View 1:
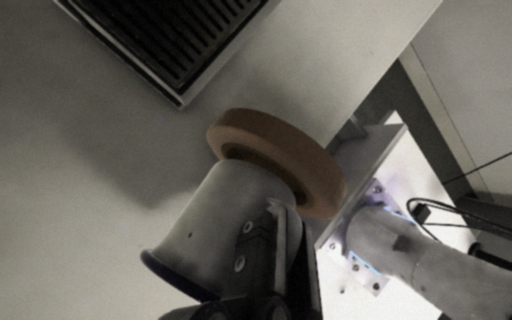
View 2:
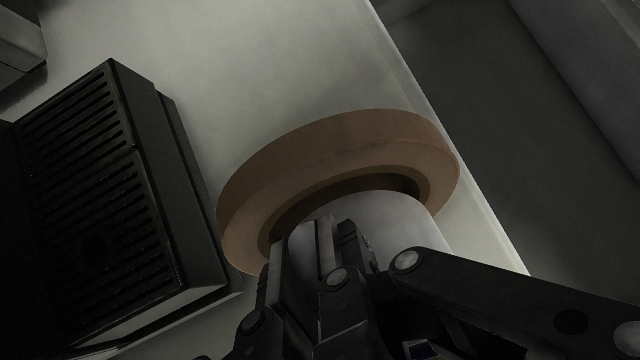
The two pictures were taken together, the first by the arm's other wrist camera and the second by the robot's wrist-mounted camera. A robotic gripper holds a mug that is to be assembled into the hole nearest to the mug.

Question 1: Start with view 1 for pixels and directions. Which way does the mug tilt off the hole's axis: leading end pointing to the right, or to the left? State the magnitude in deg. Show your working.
Leading end at (254, 185)
50 mm back along its center line: (227, 239)
If it were straight, that would be at (220, 235)
The difference has a component of 7.9 px to the right
At about 1.27 px/mm, that's 7.9 / 1.27 = 6.2 mm
Its back end leans asin(6.2 / 50) = 7° that way, so its leading end points to the left
Answer: Left, 7 degrees

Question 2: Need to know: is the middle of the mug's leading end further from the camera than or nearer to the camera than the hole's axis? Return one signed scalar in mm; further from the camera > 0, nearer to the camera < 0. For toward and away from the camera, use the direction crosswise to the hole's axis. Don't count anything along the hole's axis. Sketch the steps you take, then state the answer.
View 1: leading end at (254, 185), hole at (263, 178)
View 2: leading end at (355, 241), hole at (345, 222)
Let g be the gap along the axis, d the offset away from view 1's camera, and s the offset to the right in view 1
s ≈ -3.7 mm
In view 1 it looks 10.3 mm out along the axis: 0.96 g + 0.29 d = 10.3
In view 2 it looks 1.0 mm across the axis (right is positive): 0.57 d + 0.82 s = 1.0
Solving: g = 8.6 mm, d = 7.1 mm
Answer: 7.1

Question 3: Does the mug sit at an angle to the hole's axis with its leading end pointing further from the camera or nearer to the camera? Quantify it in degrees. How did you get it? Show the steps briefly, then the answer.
If it were straight, the mug would be seen about 77° from end-on
It's seen about 66° from end-on
Its back end leans 77 - 66 = 11° nearer to the camera, so its leading end points further from the camera
Answer: Further, 11 degrees

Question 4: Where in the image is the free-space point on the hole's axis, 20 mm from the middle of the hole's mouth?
(251, 197)

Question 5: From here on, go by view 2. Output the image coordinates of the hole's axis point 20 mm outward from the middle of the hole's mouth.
(359, 256)

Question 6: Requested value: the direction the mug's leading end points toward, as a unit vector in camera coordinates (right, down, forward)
[-0.24, -0.66, 0.71]

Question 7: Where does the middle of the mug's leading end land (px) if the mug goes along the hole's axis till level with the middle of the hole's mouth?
(350, 227)

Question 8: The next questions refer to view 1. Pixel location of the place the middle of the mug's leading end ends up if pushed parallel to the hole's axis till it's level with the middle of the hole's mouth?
(259, 178)

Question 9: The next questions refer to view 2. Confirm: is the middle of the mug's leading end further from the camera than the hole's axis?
Yes

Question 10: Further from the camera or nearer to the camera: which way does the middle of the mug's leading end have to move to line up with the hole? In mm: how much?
Nearer, 7.9 mm
